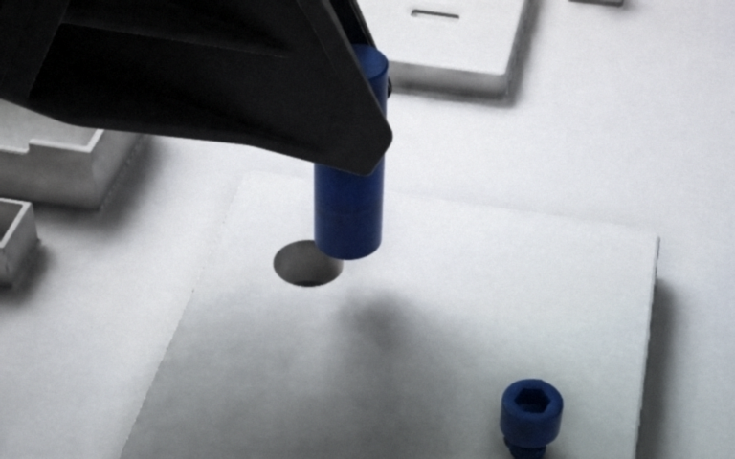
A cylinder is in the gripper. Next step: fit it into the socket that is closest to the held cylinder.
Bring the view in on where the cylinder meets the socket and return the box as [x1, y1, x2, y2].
[250, 130, 520, 400]
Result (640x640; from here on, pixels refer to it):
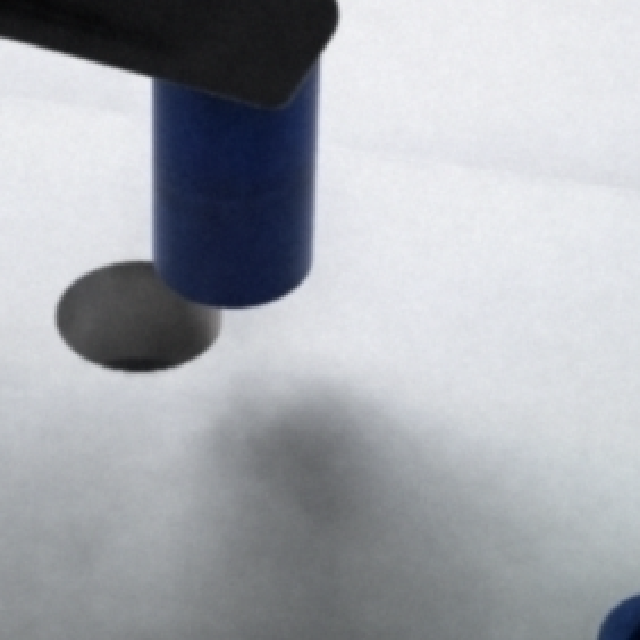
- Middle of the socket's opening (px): (139, 314)
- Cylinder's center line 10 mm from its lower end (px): (234, 179)
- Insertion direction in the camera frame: [-0.02, 0.75, 0.66]
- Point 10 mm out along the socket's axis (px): (139, 240)
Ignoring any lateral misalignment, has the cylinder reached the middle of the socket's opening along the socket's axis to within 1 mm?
No
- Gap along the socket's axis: 13.6 mm
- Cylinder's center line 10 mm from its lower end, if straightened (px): (233, 180)
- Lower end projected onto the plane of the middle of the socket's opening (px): (231, 361)
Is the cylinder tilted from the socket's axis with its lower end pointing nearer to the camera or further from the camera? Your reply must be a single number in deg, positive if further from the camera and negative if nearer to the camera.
-1
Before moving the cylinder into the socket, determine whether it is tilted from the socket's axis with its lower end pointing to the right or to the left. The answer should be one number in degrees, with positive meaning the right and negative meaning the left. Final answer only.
0
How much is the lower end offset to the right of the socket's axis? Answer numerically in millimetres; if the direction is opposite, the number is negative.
9.2
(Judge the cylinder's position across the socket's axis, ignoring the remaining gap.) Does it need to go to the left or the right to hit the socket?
left
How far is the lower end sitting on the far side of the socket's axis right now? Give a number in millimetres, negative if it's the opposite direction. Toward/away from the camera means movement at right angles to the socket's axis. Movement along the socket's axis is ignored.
-6.9
